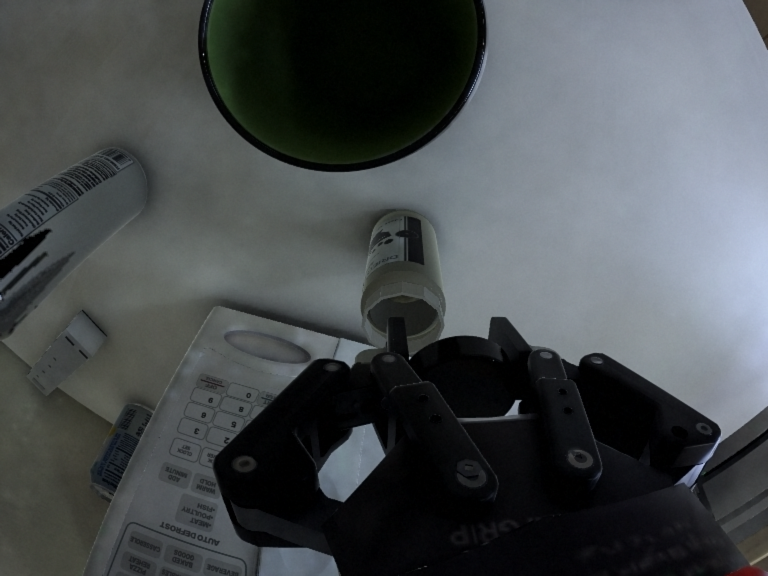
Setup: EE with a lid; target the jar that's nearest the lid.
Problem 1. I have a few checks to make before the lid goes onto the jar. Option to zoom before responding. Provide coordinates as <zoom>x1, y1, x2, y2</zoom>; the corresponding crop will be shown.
<zoom>300, 200, 550, 450</zoom>
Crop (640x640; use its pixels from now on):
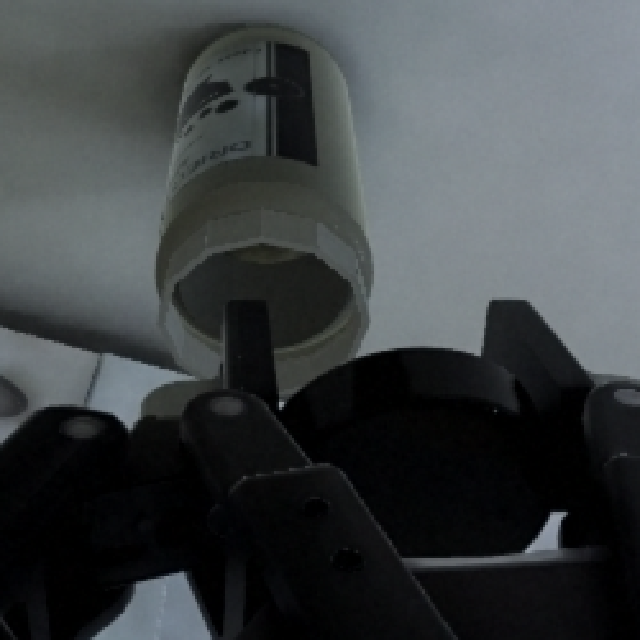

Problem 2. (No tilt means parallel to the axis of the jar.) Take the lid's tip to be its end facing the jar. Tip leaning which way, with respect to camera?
Away from the camera.

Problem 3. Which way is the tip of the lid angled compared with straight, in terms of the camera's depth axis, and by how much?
Away from the camera, 4°

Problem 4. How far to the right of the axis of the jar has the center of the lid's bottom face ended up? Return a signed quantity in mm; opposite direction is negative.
+21.6

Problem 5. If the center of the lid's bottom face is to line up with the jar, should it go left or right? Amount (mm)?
left, 21.6 mm

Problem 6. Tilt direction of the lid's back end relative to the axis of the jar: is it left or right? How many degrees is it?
right, 4°

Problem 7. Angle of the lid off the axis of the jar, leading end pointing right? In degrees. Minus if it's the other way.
-4
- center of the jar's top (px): (263, 323)
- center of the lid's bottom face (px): (400, 460)
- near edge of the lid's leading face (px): (400, 346)
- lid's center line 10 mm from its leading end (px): (411, 507)
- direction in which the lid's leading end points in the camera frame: [-0.01, -0.50, 0.87]
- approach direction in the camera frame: [0.05, -0.57, 0.82]
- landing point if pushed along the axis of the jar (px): (382, 313)
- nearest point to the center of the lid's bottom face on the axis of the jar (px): (261, 471)
